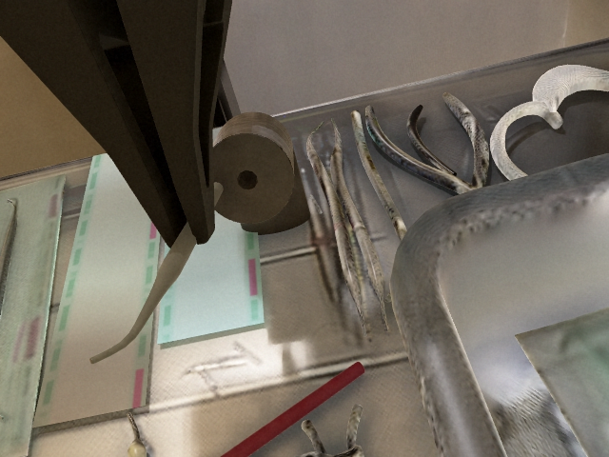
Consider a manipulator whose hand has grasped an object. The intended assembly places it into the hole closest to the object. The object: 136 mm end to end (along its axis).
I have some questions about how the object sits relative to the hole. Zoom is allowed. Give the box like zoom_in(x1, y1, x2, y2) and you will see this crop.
zoom_in(160, 120, 290, 250)
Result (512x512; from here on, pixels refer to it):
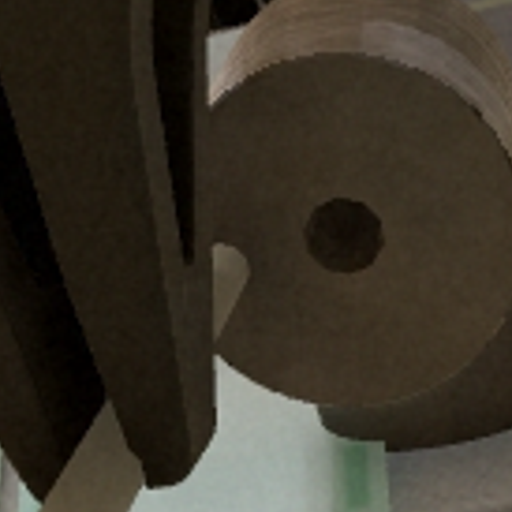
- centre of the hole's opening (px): (344, 236)
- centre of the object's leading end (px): (223, 268)
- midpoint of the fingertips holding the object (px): (133, 481)
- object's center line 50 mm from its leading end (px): (144, 405)
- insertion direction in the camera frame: [-0.03, -0.34, 0.94]
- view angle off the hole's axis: 16.0°
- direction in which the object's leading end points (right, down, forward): [-0.02, -0.28, 0.96]
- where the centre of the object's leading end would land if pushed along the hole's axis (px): (225, 263)
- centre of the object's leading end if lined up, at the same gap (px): (342, 241)
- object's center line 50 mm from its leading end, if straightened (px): (153, 447)

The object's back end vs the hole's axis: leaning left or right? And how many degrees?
left, 1.8°

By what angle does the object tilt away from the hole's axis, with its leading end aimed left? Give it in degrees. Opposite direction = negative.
-1.8

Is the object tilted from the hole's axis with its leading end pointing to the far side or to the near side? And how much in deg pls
far side, 3.6°

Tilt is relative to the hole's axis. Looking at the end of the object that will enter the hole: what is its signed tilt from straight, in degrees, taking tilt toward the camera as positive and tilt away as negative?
-3.6°

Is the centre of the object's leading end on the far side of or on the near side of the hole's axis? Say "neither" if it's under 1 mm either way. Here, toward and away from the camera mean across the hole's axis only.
far side

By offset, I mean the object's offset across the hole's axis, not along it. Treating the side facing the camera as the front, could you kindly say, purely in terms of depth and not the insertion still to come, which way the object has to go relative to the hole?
Toward the front
